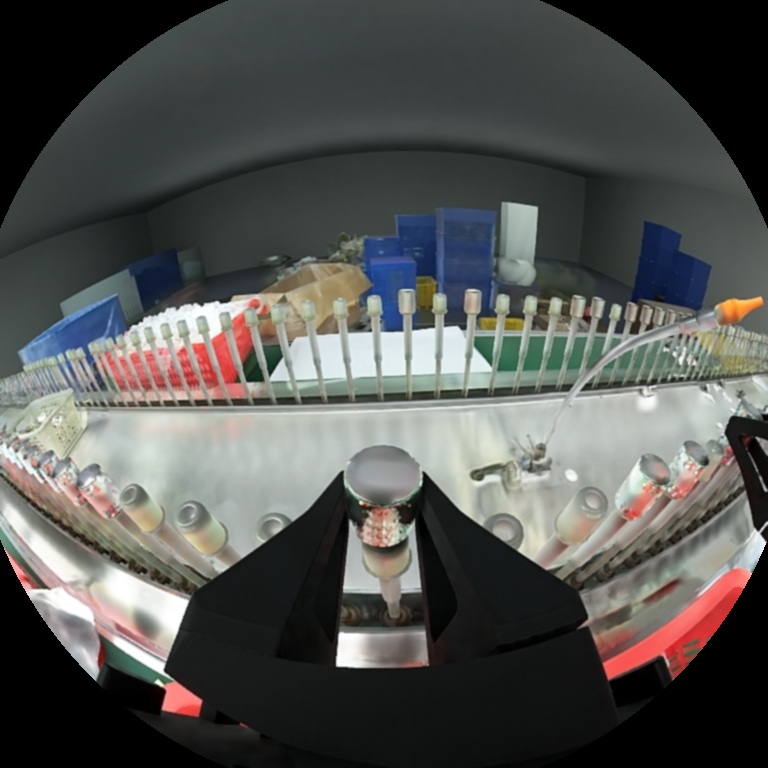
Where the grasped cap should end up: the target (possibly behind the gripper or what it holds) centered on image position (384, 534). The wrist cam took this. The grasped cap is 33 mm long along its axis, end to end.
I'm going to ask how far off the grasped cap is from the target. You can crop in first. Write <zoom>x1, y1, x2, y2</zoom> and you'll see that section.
<zoom>320, 440, 460, 580</zoom>
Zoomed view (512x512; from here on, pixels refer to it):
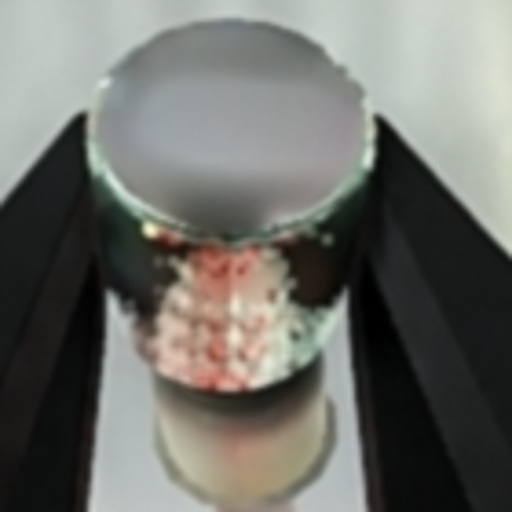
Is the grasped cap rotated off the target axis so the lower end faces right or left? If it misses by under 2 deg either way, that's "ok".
left
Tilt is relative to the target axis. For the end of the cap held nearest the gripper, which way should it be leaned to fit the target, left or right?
left
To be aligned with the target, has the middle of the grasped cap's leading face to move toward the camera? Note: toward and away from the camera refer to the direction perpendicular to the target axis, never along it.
yes
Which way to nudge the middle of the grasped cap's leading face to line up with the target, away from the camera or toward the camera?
toward
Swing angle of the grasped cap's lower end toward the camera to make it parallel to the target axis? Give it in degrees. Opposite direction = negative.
+1.3
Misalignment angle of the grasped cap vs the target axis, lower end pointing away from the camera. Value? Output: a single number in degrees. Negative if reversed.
+1.3
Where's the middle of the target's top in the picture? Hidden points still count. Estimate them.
(234, 345)
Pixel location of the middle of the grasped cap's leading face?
(226, 287)
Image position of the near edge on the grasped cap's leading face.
(238, 390)
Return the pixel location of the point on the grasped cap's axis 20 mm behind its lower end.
(229, 193)
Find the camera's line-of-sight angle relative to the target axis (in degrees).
25.4 deg
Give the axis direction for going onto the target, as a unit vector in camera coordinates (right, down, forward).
[0.05, 0.82, 0.57]
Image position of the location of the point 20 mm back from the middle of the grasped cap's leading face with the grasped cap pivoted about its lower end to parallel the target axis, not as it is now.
(215, 190)
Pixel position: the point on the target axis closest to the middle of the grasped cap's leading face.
(231, 324)
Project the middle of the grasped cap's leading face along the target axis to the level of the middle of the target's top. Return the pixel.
(229, 309)
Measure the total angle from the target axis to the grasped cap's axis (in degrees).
3.9 deg
